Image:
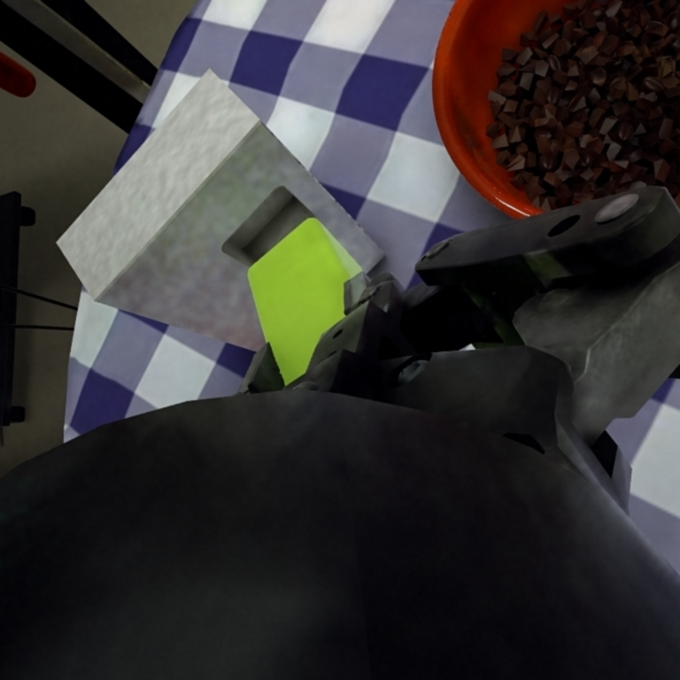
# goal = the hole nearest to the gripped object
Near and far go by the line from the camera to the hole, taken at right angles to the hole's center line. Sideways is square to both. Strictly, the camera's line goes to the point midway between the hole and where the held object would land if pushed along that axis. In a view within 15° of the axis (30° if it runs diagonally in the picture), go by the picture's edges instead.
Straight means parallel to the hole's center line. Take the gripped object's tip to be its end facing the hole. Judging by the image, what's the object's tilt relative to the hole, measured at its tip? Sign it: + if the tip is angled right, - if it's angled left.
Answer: 10°
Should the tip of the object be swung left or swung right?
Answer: It should be swung left.
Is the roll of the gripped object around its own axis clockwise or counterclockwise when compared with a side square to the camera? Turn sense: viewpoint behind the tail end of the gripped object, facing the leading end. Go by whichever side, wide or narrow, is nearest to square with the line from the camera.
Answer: Counterclockwise
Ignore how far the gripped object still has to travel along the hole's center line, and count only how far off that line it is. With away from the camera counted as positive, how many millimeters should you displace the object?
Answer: 2.5 mm
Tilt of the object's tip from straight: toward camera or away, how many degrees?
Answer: Away, 28°
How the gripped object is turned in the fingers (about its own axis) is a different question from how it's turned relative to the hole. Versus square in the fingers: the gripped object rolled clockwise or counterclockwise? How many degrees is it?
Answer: Counterclockwise, 1°
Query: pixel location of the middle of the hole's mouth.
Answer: (270, 232)
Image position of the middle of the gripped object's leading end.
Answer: (304, 268)
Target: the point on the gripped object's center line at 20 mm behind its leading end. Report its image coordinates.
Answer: (316, 297)
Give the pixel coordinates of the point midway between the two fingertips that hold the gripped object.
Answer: (330, 336)
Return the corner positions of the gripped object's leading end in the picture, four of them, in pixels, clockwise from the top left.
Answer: (243, 270), (311, 212), (361, 267), (298, 318)
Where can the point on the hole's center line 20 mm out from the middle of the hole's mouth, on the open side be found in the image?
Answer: (299, 265)
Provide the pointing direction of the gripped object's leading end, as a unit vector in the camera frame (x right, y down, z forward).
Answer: [-0.27, -0.60, 0.76]
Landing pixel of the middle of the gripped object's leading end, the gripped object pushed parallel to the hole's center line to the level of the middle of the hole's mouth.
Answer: (269, 228)
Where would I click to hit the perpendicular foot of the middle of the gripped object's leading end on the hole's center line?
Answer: (305, 272)
